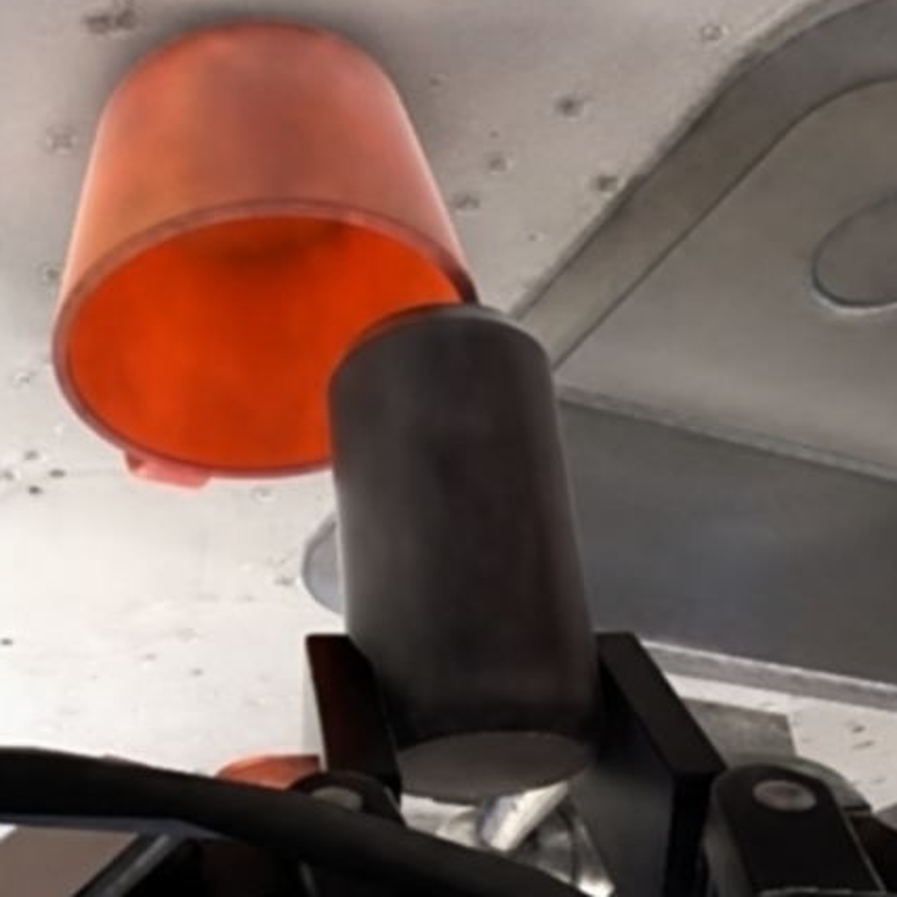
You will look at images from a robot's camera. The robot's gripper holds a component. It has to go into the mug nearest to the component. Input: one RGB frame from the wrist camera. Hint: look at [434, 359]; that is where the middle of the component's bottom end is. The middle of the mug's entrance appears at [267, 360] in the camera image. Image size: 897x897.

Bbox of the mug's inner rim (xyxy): [68, 217, 466, 473]
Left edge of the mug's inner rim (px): [73, 385]
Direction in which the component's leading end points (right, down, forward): [-0.03, -0.91, 0.42]
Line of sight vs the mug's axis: 51 deg
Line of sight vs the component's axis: 56 deg
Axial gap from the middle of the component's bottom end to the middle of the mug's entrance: 6 mm
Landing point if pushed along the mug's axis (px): [429, 322]
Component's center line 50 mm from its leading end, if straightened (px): [486, 717]
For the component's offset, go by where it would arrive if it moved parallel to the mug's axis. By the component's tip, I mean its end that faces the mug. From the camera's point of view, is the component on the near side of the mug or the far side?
The near side.
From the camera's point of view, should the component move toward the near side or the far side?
Toward the far side.
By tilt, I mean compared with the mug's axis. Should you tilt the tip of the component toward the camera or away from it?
away
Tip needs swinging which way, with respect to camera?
Away from the camera.
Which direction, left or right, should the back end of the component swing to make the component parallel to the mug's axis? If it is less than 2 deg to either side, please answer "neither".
neither
